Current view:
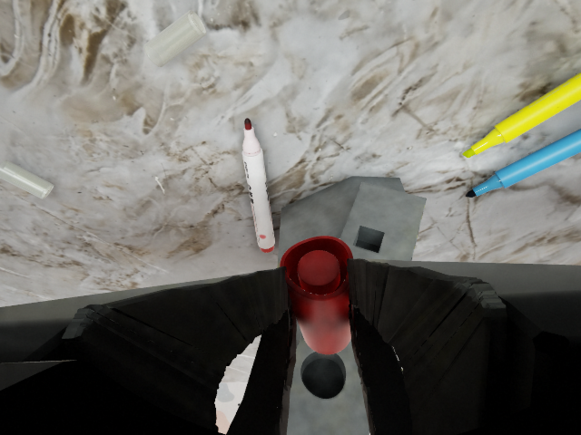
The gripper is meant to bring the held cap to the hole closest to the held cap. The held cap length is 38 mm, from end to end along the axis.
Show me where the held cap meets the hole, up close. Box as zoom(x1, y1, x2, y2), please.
zoom(210, 195, 450, 435)
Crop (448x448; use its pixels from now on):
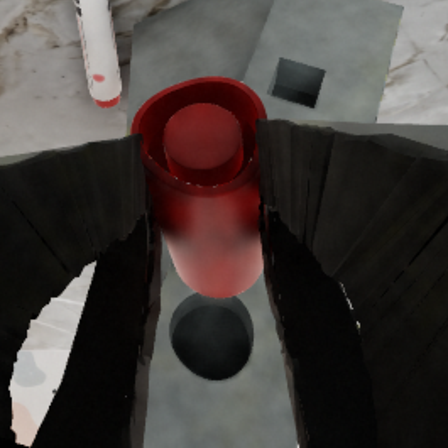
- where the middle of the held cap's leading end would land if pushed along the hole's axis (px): [212, 334]
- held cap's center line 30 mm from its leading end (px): [205, 161]
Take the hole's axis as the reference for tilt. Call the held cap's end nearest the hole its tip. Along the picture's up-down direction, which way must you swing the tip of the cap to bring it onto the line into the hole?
Upward
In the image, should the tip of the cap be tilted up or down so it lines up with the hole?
up
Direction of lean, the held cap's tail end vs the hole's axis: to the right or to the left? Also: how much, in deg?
left, 4.4°
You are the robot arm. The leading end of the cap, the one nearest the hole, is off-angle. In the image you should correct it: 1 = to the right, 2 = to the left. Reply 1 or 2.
2
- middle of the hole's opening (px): [212, 332]
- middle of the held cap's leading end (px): [218, 250]
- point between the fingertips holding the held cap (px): [208, 172]
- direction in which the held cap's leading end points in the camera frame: [0.14, 0.64, 0.75]
